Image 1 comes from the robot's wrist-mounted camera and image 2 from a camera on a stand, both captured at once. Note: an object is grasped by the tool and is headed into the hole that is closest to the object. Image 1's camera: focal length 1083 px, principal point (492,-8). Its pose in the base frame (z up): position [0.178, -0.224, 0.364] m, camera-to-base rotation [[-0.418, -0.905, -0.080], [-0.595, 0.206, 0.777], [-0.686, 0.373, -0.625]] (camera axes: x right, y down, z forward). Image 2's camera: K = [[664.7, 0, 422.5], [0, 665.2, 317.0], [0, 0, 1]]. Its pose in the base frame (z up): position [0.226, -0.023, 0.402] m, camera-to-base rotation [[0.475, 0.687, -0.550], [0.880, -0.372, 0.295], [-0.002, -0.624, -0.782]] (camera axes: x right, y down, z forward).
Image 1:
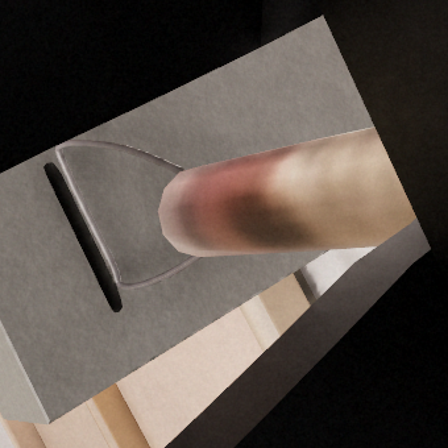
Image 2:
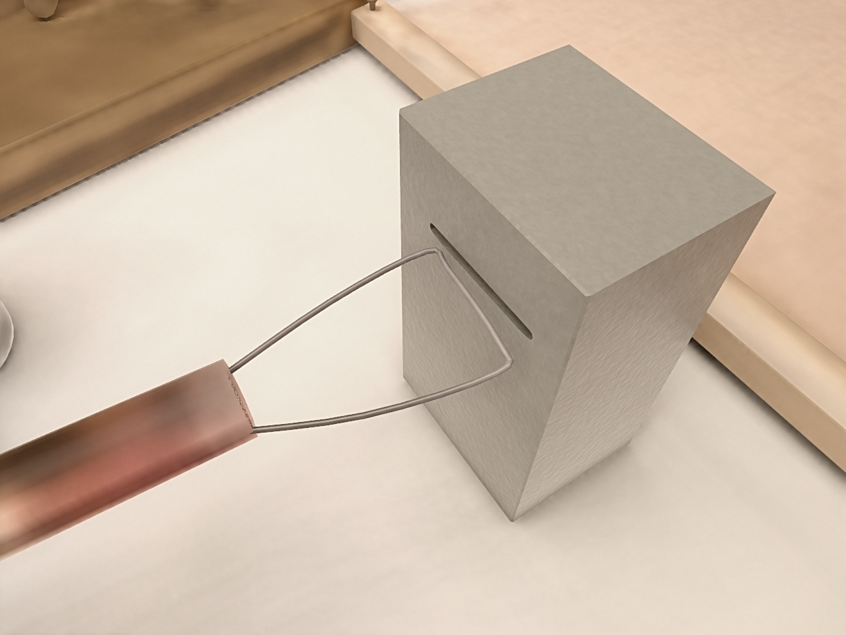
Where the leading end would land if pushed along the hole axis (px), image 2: (486,294)
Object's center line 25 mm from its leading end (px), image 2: (369,348)
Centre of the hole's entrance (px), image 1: (84,236)
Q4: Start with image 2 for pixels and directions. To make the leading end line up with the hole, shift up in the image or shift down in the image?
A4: Up
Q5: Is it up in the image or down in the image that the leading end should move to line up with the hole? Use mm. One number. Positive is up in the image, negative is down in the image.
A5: 3.8
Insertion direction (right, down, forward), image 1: [-0.56, 0.28, 0.78]
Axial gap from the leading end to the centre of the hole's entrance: 2.7 mm
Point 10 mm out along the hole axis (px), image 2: (439,298)
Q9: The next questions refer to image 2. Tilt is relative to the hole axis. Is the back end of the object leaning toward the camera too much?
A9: No
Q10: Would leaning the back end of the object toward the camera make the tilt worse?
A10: No
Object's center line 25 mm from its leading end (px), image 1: (134,210)
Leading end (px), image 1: (87,218)
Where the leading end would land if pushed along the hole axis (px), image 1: (84,219)
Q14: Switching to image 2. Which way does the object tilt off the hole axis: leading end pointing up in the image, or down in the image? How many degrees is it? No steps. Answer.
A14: 3 degrees down
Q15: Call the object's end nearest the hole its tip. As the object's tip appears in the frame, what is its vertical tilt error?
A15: Tip tilted down
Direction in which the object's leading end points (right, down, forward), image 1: [-0.66, 0.21, 0.72]
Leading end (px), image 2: (476,299)
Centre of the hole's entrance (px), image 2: (477,278)
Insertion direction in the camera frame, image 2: [0.84, -0.43, 0.34]
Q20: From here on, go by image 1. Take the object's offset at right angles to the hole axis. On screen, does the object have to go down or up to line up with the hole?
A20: Down
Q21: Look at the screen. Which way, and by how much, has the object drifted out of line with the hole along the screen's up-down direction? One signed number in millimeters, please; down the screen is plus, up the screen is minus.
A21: -3.5 mm
